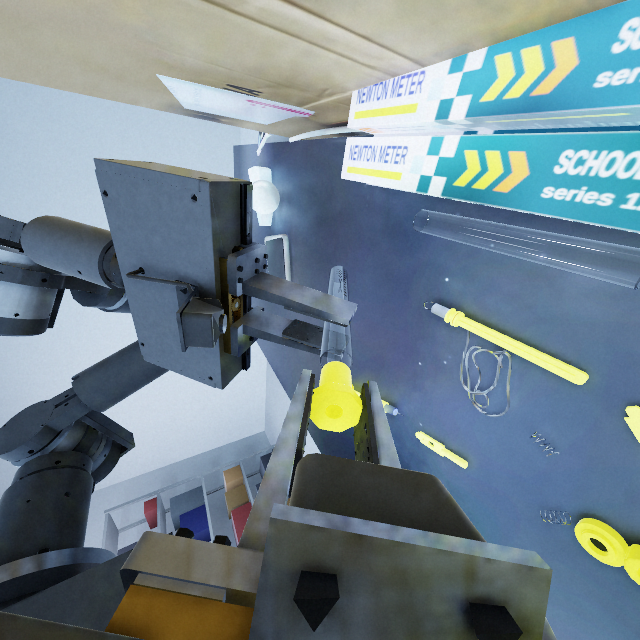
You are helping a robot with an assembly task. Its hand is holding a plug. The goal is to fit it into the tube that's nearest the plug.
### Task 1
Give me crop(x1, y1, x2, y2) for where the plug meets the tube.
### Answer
crop(260, 320, 380, 440)
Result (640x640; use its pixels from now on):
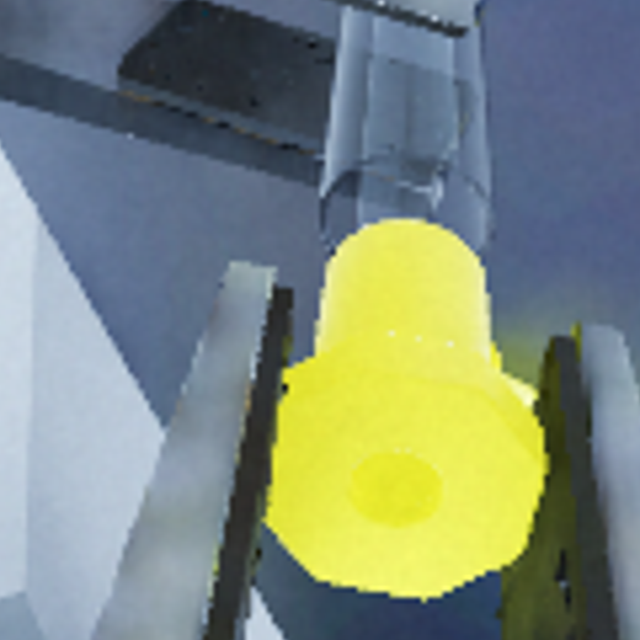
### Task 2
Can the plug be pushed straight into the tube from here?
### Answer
Not yet. Swing the plug's rear end 6° away from the camera, pivoting on its leading end. Then guide it straight in.
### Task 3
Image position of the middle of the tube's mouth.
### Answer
[406, 226]
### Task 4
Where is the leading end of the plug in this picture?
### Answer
[405, 285]
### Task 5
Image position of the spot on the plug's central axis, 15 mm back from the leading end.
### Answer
[400, 383]
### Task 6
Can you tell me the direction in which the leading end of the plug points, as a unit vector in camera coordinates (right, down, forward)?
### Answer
[0.08, -0.40, 0.91]
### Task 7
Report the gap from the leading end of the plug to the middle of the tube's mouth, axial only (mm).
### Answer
9.3
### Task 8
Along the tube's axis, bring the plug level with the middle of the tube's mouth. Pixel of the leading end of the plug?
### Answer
[406, 226]
